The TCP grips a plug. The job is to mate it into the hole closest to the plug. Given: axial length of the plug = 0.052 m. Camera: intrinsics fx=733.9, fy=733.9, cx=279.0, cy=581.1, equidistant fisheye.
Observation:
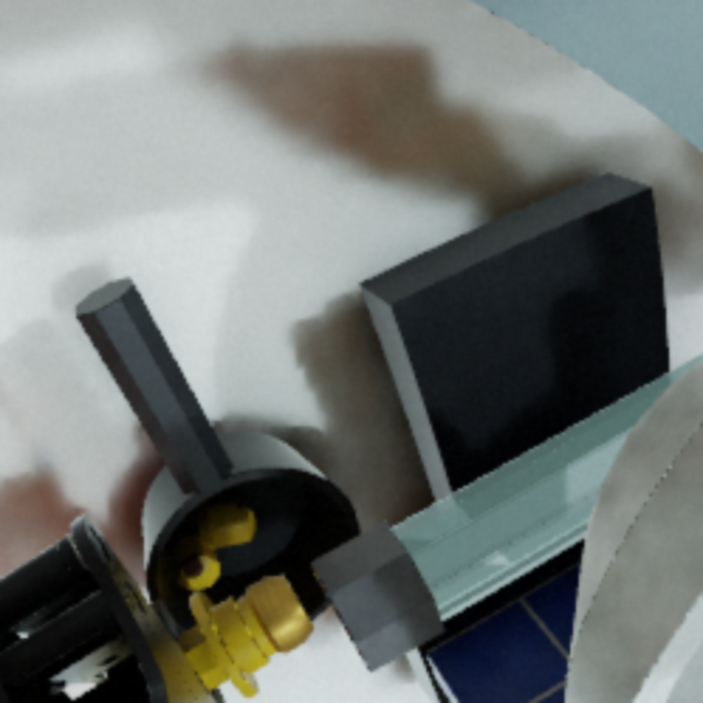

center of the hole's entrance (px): (339, 617)
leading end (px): (299, 601)
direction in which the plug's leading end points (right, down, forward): [0.87, -0.50, -0.02]
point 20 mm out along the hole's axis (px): (265, 658)
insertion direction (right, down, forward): [0.87, -0.49, -0.03]
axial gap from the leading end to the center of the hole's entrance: 6.4 mm
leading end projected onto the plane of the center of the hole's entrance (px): (323, 588)
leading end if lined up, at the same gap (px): (315, 630)
